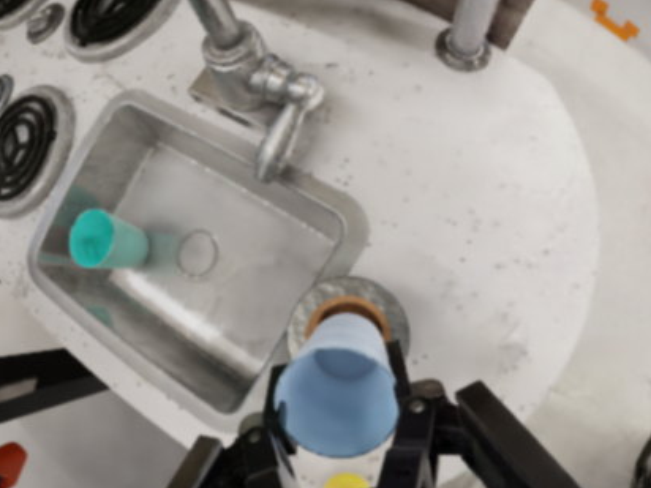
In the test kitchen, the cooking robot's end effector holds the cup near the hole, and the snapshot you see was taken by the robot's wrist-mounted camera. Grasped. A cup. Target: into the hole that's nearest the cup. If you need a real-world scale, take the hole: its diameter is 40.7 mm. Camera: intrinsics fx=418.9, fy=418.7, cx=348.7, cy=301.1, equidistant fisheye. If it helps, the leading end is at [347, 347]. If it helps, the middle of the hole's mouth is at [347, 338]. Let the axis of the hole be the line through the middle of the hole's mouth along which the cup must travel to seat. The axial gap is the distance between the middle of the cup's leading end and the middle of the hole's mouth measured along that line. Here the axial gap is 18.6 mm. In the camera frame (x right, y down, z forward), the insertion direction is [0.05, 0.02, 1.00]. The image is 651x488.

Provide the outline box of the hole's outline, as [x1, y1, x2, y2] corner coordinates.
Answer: [312, 302, 383, 373]
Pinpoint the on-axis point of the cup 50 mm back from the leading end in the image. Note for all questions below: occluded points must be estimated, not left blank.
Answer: [340, 388]
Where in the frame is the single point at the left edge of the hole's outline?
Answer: [312, 337]
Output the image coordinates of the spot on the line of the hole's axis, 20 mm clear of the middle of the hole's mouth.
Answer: [345, 340]
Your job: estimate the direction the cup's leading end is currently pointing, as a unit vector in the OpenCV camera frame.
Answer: [0.05, -0.23, 0.97]
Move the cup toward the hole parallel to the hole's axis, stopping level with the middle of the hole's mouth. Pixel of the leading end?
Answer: [349, 344]
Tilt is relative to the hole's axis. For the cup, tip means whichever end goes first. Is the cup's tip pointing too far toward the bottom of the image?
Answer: No
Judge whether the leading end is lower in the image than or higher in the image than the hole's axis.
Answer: Lower
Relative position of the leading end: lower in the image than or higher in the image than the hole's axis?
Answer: Lower
